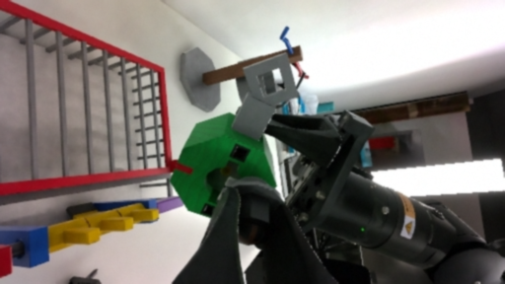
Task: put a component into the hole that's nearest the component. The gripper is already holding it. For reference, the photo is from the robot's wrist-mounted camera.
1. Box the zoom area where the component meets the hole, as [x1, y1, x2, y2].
[190, 104, 370, 284]
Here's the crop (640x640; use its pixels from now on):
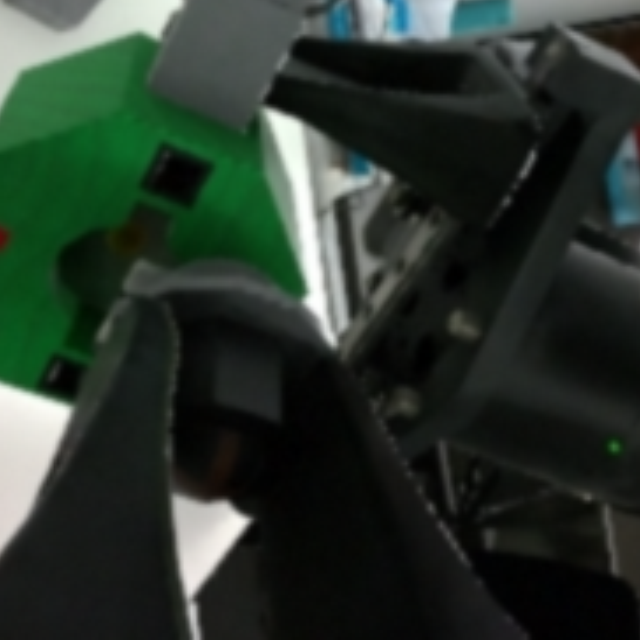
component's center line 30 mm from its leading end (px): (209, 445)

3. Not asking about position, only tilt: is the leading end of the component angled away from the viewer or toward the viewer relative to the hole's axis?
toward

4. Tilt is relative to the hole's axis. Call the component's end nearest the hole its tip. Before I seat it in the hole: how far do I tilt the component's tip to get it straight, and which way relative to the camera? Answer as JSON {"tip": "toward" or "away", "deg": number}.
{"tip": "away", "deg": 10}
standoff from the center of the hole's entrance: 3.7 mm
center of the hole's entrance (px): (119, 283)
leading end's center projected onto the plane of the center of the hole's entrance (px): (220, 285)
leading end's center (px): (220, 298)
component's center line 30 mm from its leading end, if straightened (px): (220, 422)
